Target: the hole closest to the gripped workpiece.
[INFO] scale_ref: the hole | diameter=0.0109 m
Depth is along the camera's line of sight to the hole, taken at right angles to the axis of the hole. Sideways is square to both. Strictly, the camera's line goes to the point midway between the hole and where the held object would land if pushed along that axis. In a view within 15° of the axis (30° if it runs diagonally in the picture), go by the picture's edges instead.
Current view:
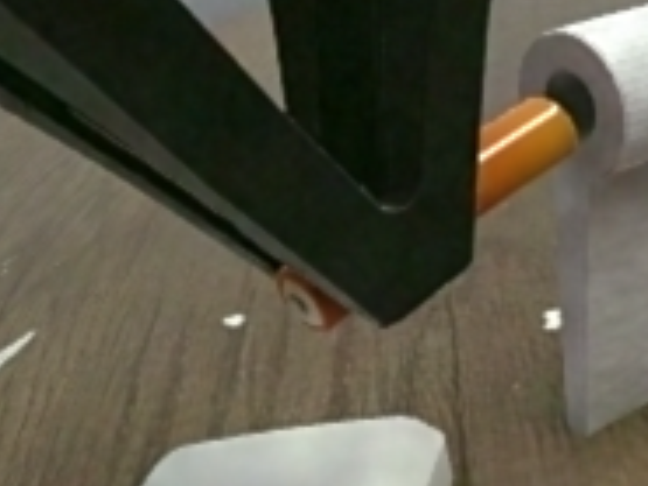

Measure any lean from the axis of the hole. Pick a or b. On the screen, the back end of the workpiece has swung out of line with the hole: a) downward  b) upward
a

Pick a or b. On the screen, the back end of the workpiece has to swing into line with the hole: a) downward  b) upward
b

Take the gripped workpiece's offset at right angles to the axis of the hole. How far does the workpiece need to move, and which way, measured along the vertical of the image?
1.9 mm toward the top
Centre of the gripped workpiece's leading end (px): (552, 126)
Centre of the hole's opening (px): (569, 106)
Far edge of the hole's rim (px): (547, 114)
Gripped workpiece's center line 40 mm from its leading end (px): (322, 287)
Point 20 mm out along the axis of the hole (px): (447, 150)
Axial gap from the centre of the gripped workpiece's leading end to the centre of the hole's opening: 3.5 mm
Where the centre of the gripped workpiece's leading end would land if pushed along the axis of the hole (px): (572, 119)
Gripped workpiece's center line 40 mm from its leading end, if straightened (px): (291, 233)
